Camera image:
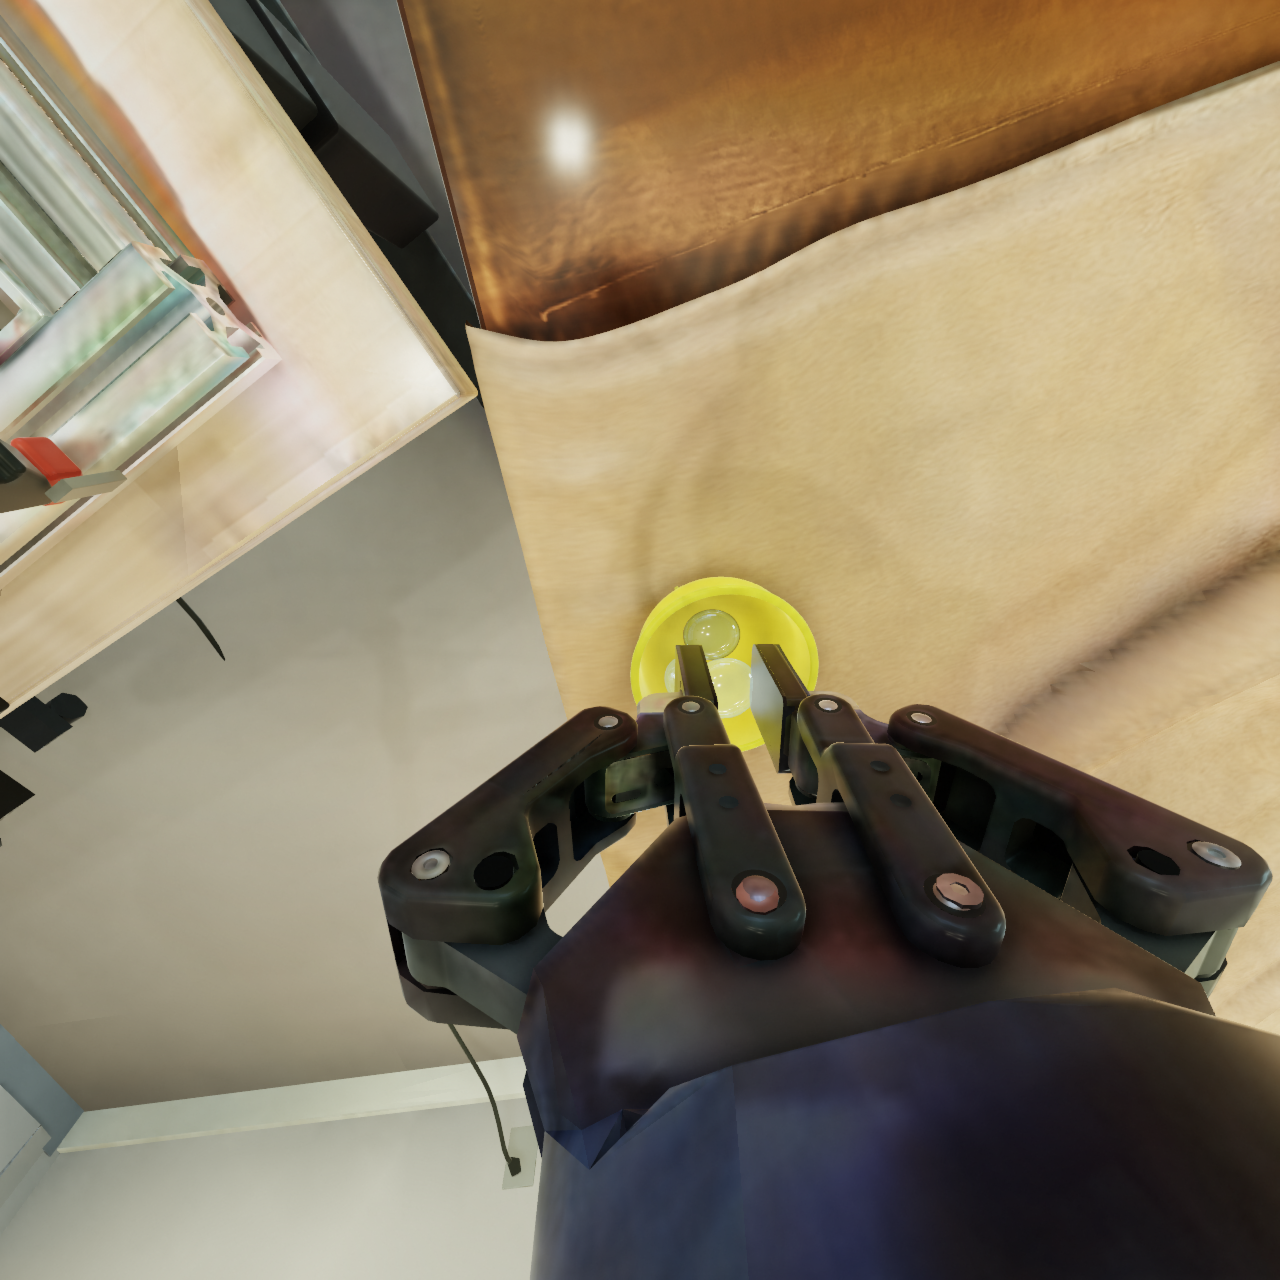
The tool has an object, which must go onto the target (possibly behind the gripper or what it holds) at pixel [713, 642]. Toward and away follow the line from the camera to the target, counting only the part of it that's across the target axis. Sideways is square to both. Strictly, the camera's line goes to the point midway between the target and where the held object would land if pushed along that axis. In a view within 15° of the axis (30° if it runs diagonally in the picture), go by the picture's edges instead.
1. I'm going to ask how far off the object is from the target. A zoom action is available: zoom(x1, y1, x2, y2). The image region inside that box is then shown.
zoom(640, 600, 790, 750)
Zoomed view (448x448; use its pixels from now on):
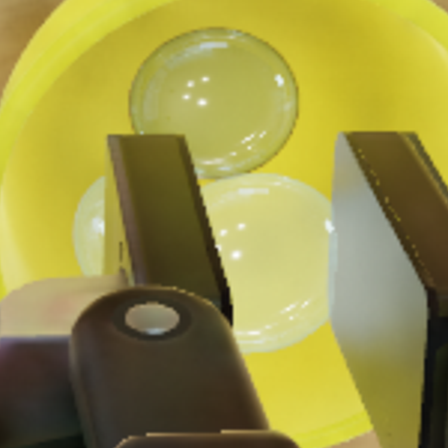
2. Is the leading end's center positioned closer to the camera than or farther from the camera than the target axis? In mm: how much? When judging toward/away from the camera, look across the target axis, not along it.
Farther, 2.7 mm
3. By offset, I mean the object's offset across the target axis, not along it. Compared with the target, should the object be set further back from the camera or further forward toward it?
Further forward
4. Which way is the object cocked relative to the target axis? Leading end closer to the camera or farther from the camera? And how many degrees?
0 degrees
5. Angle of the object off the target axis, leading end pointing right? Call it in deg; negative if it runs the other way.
0
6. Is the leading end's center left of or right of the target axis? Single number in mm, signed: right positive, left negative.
-1.8
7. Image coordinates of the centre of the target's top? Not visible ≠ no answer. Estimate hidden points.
(221, 125)
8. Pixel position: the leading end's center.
(248, 252)
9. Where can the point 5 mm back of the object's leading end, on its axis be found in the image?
(256, 275)
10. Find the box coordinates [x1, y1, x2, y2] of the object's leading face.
[152, 167, 343, 334]
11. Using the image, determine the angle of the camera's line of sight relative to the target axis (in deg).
25 degrees
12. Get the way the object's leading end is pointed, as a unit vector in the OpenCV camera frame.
[-0.03, -0.40, 0.92]
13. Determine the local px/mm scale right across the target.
8.6
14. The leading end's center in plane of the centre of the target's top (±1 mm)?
No
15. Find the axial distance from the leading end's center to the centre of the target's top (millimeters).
25.6 mm
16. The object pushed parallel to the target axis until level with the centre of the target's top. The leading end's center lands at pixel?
(213, 150)
